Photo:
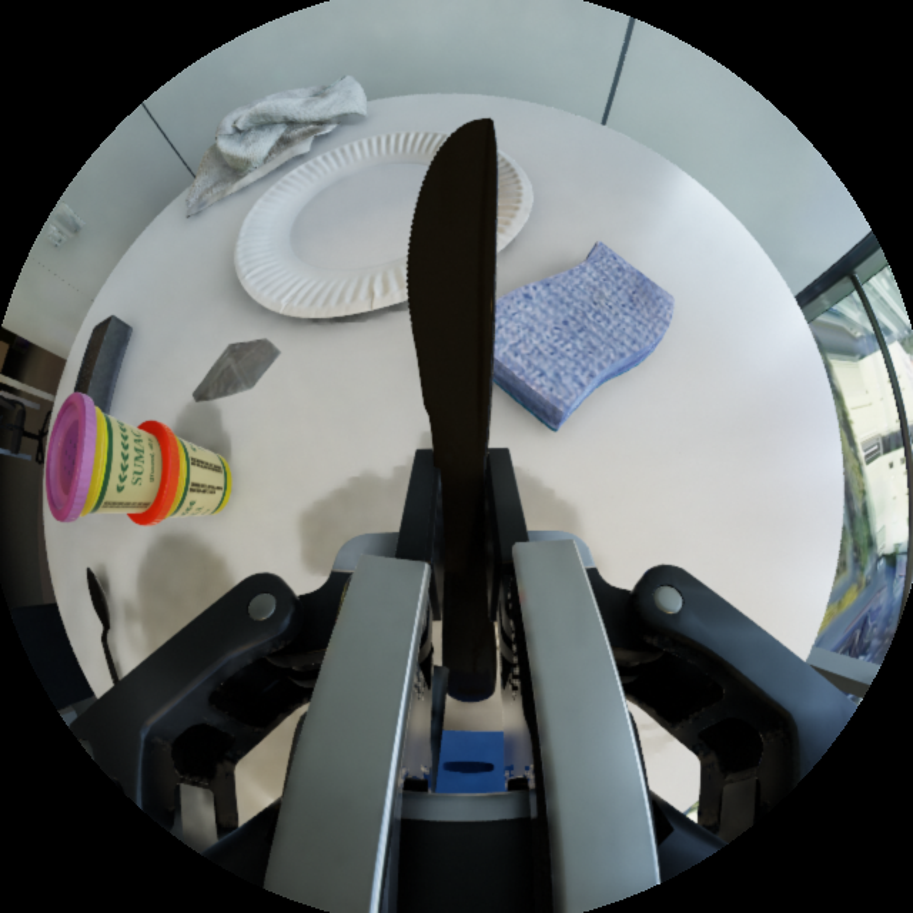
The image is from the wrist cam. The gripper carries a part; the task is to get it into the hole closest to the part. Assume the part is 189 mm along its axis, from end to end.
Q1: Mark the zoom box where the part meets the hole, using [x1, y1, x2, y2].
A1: [310, 560, 570, 820]
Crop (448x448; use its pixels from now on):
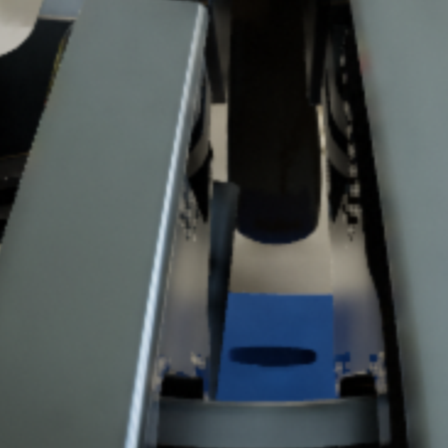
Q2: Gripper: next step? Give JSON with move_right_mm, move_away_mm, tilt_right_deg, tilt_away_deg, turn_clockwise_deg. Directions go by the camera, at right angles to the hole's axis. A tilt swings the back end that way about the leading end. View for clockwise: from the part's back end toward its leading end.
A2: {"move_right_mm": 0.1, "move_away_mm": -21.4, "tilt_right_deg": 1, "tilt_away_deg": 1, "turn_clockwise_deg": 0}
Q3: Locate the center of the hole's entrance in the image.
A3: (272, 356)
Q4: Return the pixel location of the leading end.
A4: (275, 241)
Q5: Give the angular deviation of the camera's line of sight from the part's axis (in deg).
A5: 30°
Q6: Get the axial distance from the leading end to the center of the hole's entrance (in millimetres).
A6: 27.1 mm
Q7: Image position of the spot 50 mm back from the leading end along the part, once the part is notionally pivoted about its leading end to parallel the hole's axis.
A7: (278, 101)
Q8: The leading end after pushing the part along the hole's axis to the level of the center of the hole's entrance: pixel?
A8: (273, 288)
